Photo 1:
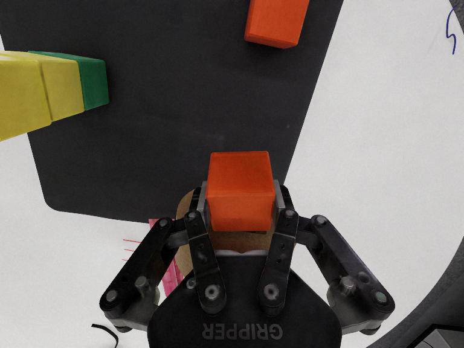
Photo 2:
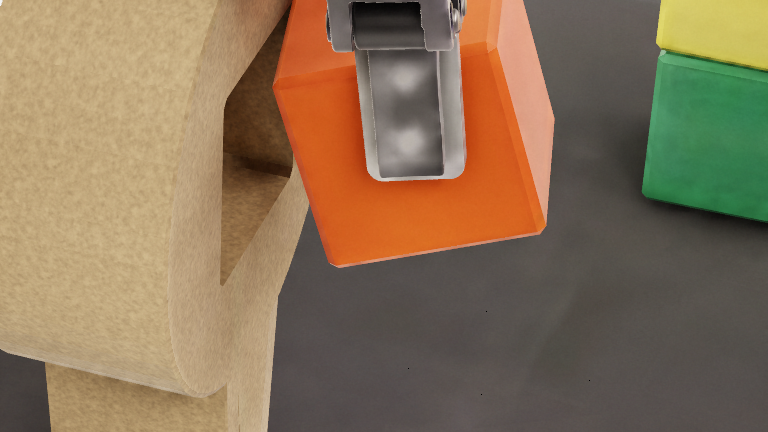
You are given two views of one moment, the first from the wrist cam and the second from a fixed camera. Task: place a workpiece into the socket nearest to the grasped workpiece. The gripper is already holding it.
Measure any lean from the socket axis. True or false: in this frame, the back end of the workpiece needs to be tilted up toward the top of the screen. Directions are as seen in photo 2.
False

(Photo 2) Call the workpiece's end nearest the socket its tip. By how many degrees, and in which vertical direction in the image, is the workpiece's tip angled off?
22° down

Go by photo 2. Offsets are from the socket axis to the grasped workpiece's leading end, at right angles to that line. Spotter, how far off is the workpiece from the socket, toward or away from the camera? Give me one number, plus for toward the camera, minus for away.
+3.9 mm

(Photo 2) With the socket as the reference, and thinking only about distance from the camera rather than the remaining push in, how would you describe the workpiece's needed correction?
Further from the camera

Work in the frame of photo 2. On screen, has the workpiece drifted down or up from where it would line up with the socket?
Up

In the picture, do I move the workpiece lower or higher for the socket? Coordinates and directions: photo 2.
Move it lower in the picture.

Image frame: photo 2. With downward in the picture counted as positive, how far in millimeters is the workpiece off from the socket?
-6.4 mm
